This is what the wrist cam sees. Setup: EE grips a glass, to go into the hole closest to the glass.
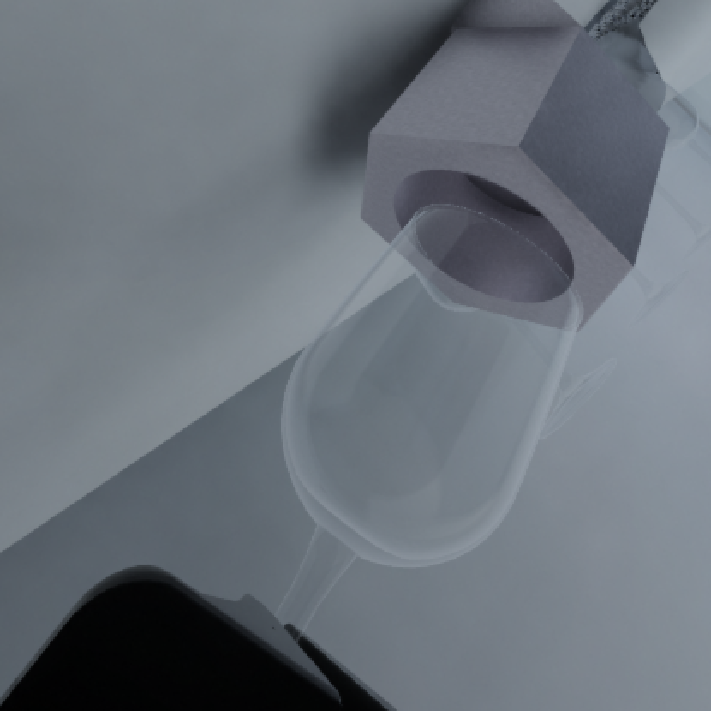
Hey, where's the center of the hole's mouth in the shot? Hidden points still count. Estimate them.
(479, 240)
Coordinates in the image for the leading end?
(493, 269)
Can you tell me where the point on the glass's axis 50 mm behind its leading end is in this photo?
(385, 453)
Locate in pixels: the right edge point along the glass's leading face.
(578, 324)
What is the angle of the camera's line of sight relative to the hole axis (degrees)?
60°
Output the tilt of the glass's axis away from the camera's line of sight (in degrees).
66°
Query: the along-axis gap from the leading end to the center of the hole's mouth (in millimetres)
9.2 mm
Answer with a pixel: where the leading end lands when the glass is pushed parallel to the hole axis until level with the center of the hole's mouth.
(505, 243)
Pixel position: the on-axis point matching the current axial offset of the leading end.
(466, 265)
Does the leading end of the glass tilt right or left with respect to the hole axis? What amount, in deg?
right, 5°
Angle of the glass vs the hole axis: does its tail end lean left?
yes
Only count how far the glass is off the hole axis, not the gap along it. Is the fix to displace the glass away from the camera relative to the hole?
Yes
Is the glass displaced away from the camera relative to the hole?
No
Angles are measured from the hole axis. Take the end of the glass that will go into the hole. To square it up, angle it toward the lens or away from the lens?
Away from the lens
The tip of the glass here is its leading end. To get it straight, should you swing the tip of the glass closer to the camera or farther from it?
farther
